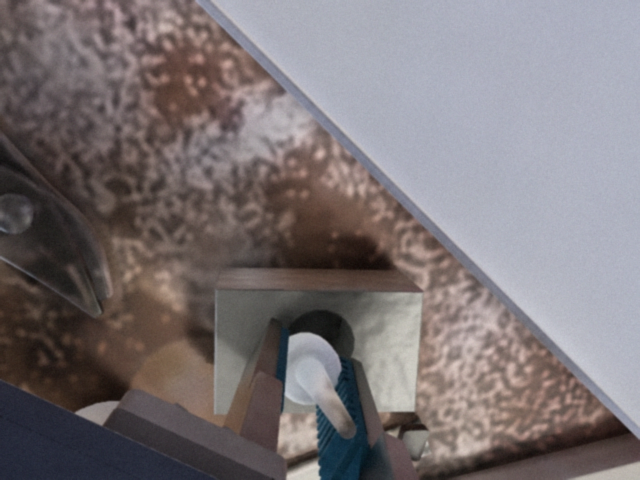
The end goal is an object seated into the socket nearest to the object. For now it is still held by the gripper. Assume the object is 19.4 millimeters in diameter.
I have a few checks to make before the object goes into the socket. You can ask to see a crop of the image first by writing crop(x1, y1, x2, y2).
crop(140, 190, 430, 480)
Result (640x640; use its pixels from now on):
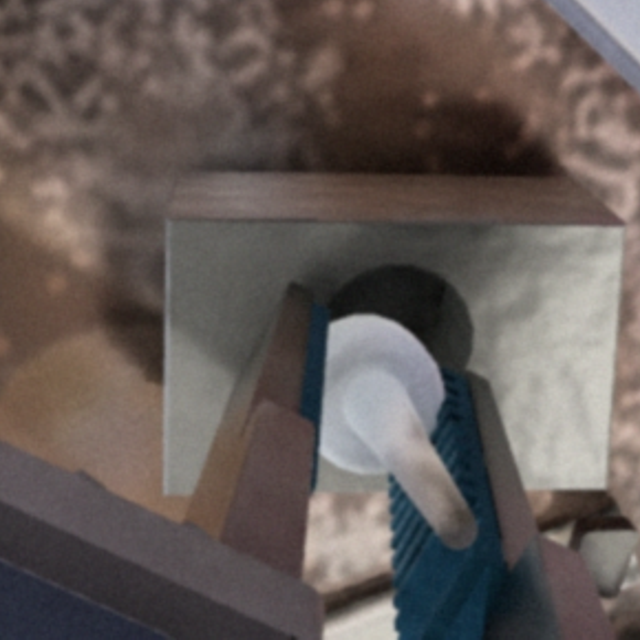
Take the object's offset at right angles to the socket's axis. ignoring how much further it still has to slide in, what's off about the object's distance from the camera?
it's too far
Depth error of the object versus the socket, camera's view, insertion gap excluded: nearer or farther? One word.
farther
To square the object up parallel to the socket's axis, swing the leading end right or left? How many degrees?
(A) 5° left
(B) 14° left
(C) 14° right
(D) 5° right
D
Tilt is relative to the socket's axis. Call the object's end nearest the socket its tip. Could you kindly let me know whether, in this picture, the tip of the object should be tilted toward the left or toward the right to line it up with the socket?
The tip should be tilted toward the right.
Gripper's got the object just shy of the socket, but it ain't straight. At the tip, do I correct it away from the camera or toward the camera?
Toward
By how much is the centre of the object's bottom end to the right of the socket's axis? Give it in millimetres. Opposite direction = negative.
-6.2
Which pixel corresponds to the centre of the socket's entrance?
[396, 340]
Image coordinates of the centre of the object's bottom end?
[361, 382]
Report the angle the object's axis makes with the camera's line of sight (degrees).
12°
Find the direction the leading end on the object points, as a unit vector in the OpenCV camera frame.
[-0.14, 0.06, 0.99]
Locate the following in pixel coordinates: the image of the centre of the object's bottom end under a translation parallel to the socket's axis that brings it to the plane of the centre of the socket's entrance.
[360, 376]
